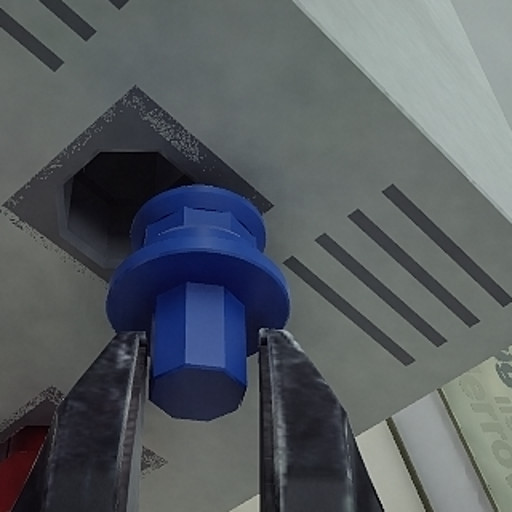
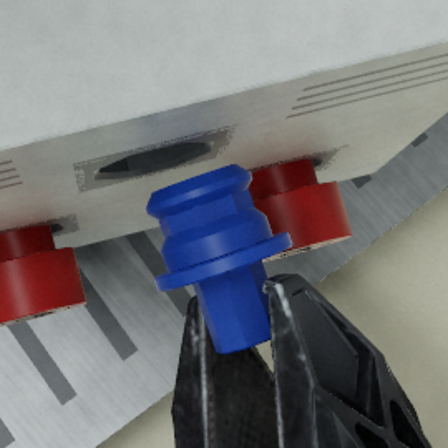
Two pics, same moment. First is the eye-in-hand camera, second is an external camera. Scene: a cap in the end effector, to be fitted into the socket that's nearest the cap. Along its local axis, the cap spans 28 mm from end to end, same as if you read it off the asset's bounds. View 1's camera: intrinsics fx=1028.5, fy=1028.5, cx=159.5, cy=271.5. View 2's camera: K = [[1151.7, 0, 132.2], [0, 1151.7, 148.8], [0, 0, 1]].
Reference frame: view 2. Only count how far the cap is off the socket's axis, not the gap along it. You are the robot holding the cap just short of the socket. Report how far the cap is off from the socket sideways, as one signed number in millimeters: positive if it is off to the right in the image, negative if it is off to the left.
+5.9 mm
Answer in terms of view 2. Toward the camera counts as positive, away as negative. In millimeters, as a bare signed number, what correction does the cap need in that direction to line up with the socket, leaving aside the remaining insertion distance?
-7.7
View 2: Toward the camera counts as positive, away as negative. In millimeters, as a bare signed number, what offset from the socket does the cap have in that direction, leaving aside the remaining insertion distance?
7.7
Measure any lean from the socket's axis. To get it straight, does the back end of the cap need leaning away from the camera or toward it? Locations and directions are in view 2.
Toward the camera
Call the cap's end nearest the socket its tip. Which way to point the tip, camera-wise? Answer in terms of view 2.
Away from the camera.
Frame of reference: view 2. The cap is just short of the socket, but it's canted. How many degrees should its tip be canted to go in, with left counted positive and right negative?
-5°
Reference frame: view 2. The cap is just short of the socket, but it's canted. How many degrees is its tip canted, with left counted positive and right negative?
+5°
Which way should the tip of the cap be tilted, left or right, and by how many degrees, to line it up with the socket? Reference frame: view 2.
Right, 5 degrees
